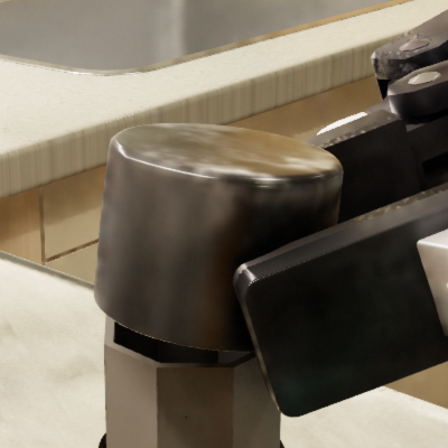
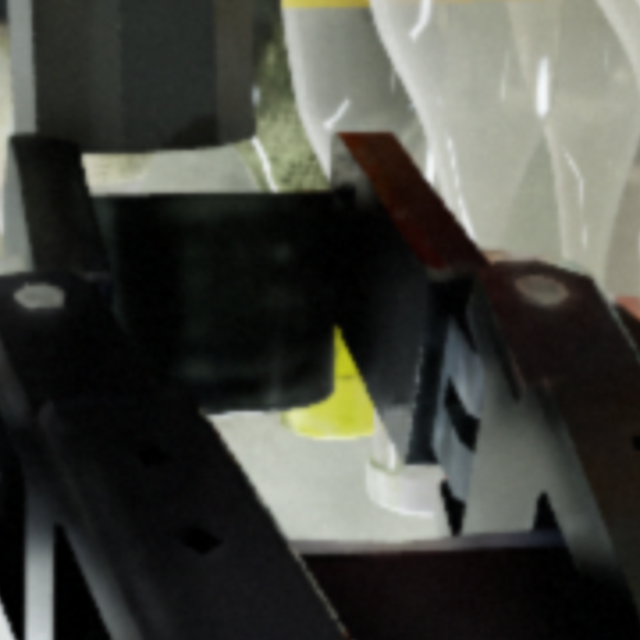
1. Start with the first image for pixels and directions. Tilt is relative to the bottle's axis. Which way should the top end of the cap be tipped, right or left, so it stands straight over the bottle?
It should be tipped left.
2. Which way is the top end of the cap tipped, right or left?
It's tipped right.
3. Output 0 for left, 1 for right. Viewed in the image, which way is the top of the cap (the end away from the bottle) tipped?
1
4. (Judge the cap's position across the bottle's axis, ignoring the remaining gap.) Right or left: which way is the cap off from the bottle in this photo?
It's off to the right.
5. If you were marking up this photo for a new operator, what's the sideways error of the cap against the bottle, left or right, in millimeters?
Right, 2 mm
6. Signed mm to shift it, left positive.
2 mm
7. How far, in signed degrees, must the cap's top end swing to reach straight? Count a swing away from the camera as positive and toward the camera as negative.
-3°
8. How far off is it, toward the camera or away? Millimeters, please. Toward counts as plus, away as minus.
+6 mm
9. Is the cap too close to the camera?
Yes.
